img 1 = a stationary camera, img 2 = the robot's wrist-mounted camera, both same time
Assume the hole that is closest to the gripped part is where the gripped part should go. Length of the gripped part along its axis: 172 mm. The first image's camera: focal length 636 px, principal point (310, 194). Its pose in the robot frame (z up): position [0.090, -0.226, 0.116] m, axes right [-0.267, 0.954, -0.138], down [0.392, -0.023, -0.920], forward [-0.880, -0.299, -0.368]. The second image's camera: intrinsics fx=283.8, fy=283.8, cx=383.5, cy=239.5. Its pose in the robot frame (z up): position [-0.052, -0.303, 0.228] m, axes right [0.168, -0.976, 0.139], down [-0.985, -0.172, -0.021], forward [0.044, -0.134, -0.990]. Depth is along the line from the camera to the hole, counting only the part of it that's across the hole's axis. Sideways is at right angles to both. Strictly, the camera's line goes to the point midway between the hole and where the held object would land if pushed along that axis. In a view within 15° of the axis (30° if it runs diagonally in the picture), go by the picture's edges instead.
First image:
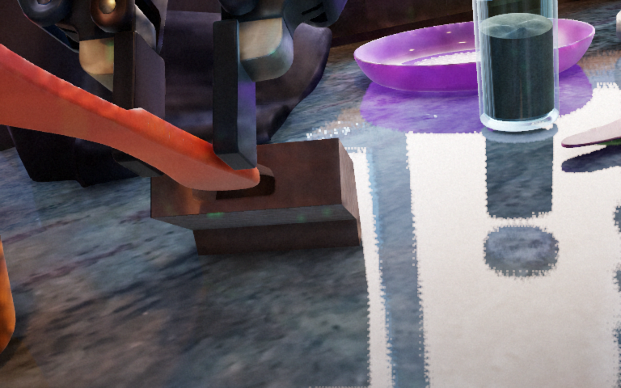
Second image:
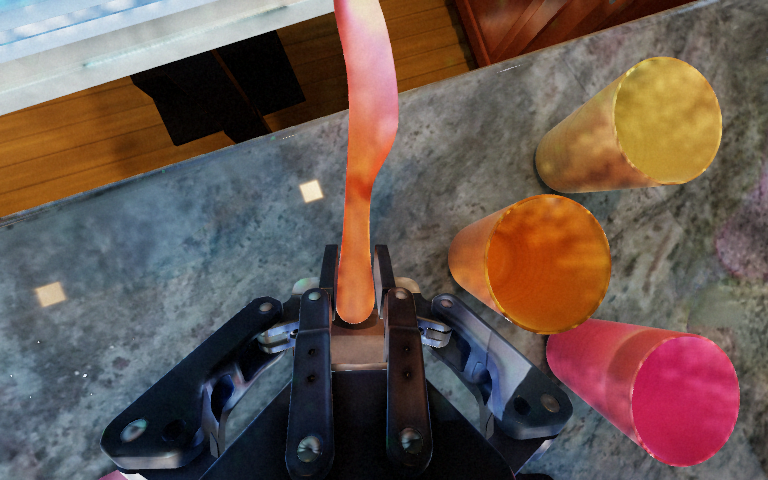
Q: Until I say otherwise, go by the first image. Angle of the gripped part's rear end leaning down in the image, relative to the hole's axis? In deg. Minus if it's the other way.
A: +2.1
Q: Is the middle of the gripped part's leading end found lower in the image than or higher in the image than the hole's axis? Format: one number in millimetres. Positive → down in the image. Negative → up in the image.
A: 0
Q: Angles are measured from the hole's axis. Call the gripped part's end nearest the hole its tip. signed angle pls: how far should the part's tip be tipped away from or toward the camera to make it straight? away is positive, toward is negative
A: -2.2°
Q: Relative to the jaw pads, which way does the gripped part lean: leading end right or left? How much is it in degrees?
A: 1.2° right
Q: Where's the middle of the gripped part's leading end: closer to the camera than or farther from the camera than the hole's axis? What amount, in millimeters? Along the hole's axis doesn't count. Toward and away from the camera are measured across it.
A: 1 mm closer
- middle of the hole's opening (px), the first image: (232, 179)
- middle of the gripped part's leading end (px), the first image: (234, 178)
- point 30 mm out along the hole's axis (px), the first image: (202, 160)
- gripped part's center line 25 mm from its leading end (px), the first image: (210, 167)
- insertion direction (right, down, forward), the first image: [0.19, 0.16, 0.97]
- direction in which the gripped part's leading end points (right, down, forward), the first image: [0.18, 0.11, 0.98]
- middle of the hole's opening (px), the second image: (354, 321)
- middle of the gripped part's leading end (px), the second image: (353, 320)
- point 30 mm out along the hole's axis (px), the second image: (357, 285)
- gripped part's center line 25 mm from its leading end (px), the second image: (355, 289)
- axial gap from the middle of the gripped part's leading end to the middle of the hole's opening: 1 mm
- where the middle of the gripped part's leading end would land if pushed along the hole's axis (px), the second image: (353, 321)
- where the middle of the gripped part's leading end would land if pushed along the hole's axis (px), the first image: (235, 179)
